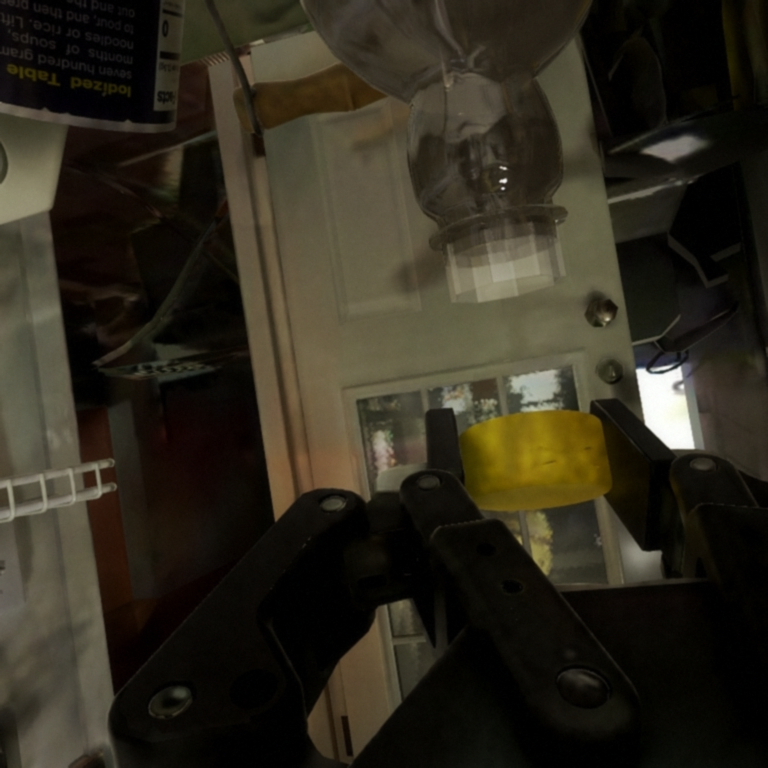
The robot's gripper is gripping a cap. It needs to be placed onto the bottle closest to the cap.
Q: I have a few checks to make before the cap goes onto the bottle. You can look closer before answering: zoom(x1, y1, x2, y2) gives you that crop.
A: zoom(330, 200, 710, 580)
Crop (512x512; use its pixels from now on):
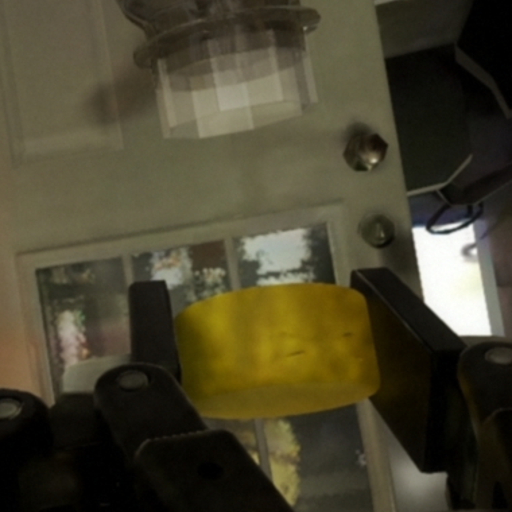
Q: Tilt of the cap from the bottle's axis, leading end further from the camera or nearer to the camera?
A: Further
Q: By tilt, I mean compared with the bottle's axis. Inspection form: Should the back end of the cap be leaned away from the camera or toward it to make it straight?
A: The back end should be leaned 19° away from the camera.
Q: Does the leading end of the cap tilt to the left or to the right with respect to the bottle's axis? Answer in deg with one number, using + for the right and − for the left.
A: 1
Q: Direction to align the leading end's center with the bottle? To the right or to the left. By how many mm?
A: 0.6 mm right
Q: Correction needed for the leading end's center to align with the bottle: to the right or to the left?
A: Right
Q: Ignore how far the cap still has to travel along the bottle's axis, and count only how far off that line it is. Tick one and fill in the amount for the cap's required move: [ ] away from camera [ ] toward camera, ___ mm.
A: Away from camera, 2.4 mm
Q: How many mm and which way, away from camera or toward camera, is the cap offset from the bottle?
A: 2.4 mm toward the camera.
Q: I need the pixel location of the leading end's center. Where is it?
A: (267, 313)
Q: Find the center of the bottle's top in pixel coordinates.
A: (238, 121)
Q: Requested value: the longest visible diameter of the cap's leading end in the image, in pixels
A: 194
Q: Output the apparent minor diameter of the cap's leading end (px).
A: 52
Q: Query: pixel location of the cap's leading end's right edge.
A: (366, 300)
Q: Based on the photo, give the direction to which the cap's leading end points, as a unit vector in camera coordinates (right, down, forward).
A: [-0.06, -0.93, 0.36]
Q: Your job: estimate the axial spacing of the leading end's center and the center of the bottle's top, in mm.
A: 35.7
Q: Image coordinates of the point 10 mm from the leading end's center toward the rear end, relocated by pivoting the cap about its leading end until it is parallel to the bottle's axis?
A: (276, 367)
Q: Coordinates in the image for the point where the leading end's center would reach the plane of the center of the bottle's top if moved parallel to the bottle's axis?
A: (234, 120)
